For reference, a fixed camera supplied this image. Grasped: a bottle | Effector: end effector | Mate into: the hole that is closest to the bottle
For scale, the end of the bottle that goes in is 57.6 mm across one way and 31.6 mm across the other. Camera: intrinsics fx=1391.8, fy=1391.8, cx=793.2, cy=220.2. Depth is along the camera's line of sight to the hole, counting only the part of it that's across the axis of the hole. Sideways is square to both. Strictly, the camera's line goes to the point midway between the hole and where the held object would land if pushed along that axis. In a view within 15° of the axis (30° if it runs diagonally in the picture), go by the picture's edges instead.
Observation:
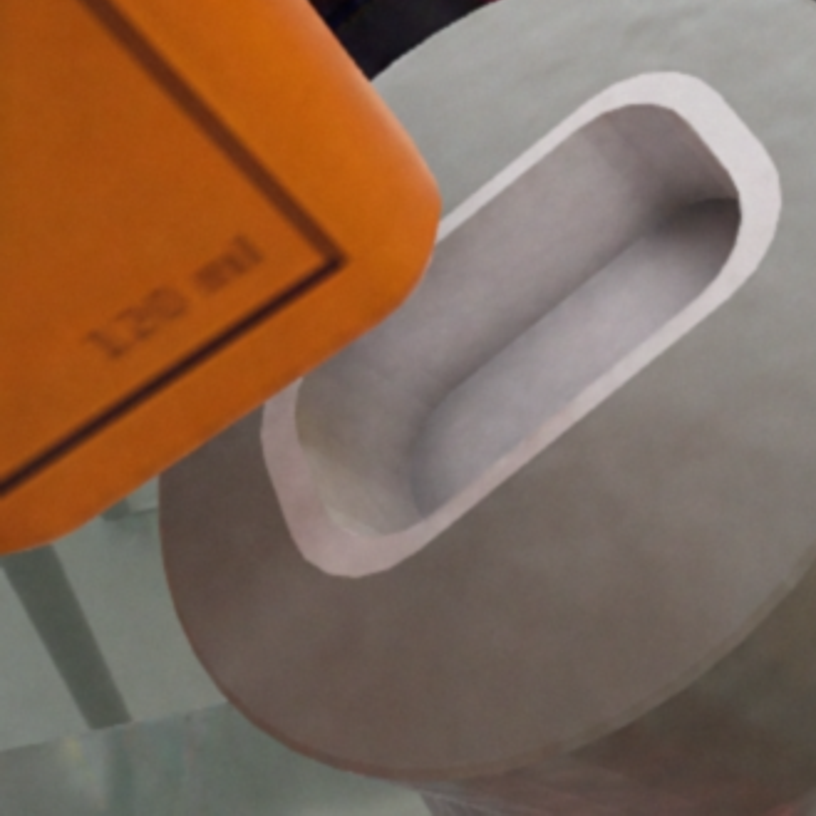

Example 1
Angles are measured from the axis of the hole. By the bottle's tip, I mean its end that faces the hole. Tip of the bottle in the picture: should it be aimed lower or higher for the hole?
higher

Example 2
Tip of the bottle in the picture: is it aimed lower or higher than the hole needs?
lower

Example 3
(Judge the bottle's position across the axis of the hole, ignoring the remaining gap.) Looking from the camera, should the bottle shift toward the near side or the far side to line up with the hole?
Near side

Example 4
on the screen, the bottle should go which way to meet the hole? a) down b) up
b

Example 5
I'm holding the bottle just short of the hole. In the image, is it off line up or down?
down

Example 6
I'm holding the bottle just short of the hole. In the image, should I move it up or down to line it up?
up
